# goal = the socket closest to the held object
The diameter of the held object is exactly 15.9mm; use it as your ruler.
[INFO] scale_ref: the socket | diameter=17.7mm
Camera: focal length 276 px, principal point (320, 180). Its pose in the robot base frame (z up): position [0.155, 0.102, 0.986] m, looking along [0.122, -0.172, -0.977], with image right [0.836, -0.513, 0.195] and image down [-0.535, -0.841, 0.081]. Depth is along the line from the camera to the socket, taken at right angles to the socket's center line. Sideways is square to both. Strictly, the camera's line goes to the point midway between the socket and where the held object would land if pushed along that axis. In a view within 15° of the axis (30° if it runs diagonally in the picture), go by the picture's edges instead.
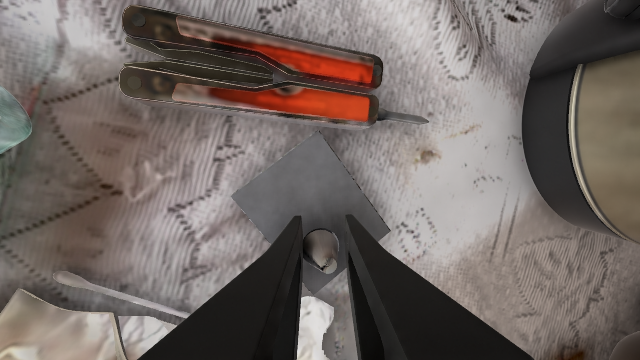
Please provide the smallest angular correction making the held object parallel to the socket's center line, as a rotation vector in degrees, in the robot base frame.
[-2, 1, 0]
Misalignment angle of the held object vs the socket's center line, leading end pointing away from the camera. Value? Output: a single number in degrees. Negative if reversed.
-1.5
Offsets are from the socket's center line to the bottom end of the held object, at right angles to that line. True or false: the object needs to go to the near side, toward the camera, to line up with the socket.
False
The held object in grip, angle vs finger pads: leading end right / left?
Left
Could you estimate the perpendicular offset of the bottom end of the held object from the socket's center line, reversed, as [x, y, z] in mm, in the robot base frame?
[0.3, -3.1, 0.0]
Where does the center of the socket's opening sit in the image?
(320, 247)
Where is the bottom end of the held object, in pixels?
(319, 248)
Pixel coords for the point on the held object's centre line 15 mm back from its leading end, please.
(327, 262)
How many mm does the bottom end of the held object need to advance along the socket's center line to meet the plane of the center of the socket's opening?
8 mm
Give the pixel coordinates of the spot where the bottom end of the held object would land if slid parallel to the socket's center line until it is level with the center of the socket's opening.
(316, 242)
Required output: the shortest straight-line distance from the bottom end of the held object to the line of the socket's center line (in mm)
3 mm
